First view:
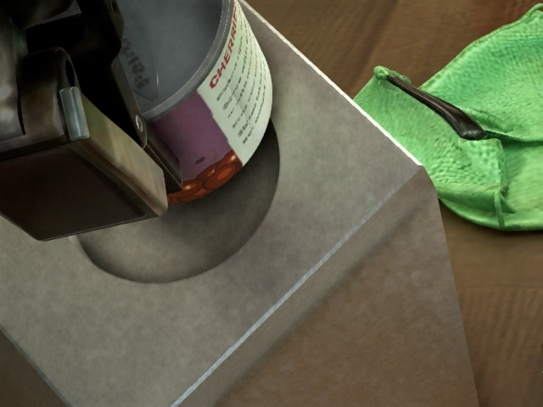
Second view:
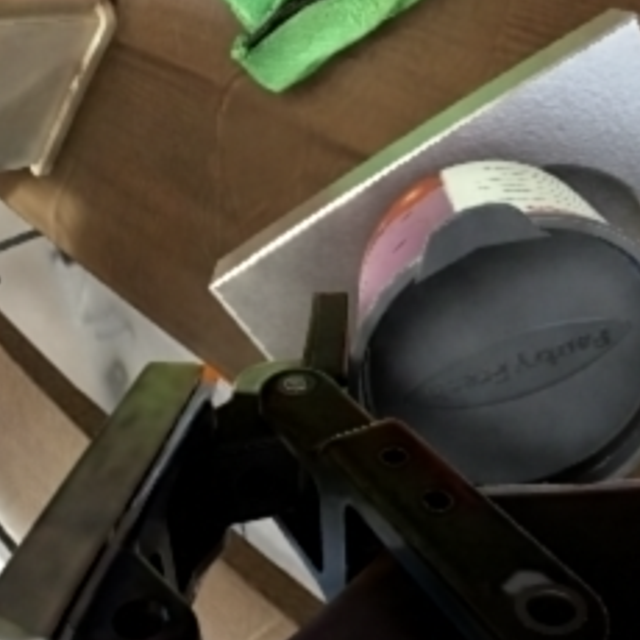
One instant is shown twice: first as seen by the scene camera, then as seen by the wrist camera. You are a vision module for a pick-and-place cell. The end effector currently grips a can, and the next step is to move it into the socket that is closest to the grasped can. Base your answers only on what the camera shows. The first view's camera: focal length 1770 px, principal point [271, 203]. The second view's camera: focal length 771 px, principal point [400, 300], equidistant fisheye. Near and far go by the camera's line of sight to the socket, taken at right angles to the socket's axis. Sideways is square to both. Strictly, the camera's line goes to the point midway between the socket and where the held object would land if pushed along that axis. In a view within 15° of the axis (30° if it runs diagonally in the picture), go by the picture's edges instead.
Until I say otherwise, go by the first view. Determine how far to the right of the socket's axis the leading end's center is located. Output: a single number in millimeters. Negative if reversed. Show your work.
Leading end at [166, 104], socket at [164, 170]
Gap along the axis ≈ 2.9 mm
Pushed straight in, it lands at [169, 108]
Its miss has a component of 3.6 px right
Scale that way ≈ 3.46 px/mm
Offset = 3.6 / 3.46 = 1.0 mm
Final answer: 1.0
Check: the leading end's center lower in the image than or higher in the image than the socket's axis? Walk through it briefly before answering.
Leading end at [166, 104], socket at [164, 170]
Gap along the axis ≈ 2.9 mm
Pushed straight in, it lands at [169, 108]
Its miss has a component of 61.6 px toward the top of the picture
Scale that way ≈ 3.37 px/mm
Offset = 61.6 / 3.37 = 18.3 mm
Final answer: higher
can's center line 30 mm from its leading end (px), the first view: [130, 58]
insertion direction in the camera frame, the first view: [0.27, 0.33, 0.91]
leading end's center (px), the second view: [484, 280]
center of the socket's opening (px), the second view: [550, 287]
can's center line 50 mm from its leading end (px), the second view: [524, 383]
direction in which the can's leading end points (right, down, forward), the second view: [-0.05, -0.41, 0.91]
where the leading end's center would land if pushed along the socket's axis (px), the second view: [482, 275]
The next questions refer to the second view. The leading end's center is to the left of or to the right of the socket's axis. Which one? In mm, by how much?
left, 13.8 mm
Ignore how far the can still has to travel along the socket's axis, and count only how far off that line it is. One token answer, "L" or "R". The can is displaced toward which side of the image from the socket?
L
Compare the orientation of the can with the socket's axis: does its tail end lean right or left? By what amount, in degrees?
left, 1°
